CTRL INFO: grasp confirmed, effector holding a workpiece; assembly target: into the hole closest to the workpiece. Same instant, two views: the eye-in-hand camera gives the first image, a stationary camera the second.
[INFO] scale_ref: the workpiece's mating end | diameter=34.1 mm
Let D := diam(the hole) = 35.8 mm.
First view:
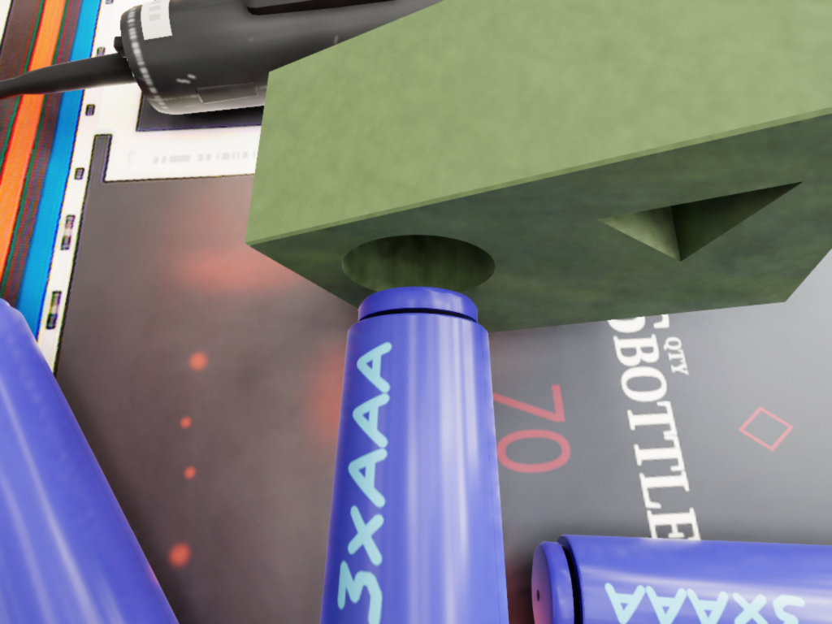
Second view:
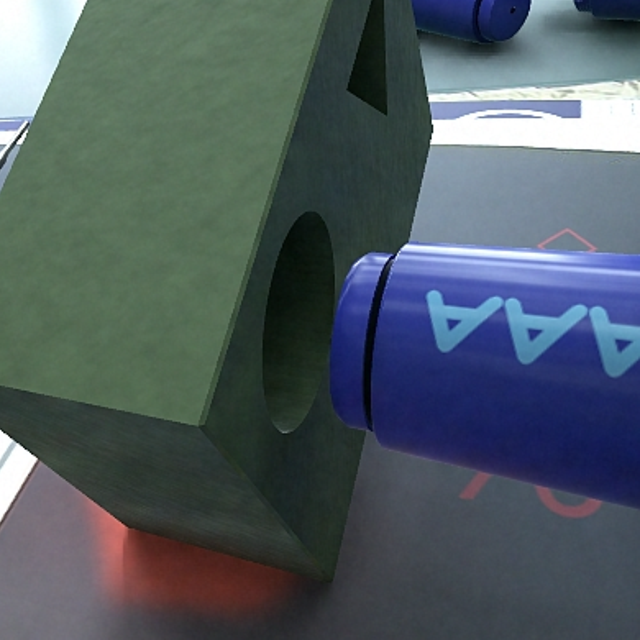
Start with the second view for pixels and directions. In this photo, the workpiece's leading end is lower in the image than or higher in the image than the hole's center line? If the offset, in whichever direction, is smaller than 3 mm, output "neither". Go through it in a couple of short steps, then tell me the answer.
Leading end at [347, 337], hole at [302, 321]
Gap along the axis ≈ 7.2 mm
Pushed straight in, it lands at [303, 331]
Its miss has a component of 9.1 px down in the image
Scale that way ≈ 6.18 px/mm
Offset = 9.1 / 6.18 = 1.5 mm
Answer: neither

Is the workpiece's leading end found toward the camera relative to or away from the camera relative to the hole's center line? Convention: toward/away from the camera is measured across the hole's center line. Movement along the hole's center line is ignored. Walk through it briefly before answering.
The second view: leading end at [347, 337], hole at [302, 321]
The first view: leading end at [418, 302], hole at [418, 270]
Let g be the gap along the axis, d the offset away from the second view's camera, and s the offset downward in the second view
s ≈ 1.5 mm
In the second view it looks 7.3 mm out along the axis: 0.96 g + 0.3 d = 7.3
In the first view it looks 0.0 mm across the axis (right is positive): 0.75 d - 0.66 s = 0.0
Solving: g = 7.2 mm, d = 1.3 mm
Answer: away

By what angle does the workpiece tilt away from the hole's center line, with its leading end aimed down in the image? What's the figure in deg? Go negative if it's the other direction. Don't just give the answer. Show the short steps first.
Leading end at [347, 337]
30 mm back along its center line: [555, 368]
If it were straight, that would be at [555, 366]
The difference has a component of 1.1 px down in the image
At about 7.02 px/mm, that's 1.1 / 7.02 = 0.2 mm
Its rear end leans asin(0.2 / 30) = 0° that way
Answer: 0
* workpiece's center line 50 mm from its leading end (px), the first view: [415, 534]
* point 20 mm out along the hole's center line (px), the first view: [417, 352]
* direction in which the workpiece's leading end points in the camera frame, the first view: [0.01, -0.95, 0.31]
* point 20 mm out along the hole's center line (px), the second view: [430, 339]
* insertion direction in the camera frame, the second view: [-0.87, -0.09, 0.49]
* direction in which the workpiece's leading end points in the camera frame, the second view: [-0.87, -0.10, 0.48]
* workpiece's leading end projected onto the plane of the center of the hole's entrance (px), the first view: [418, 273]
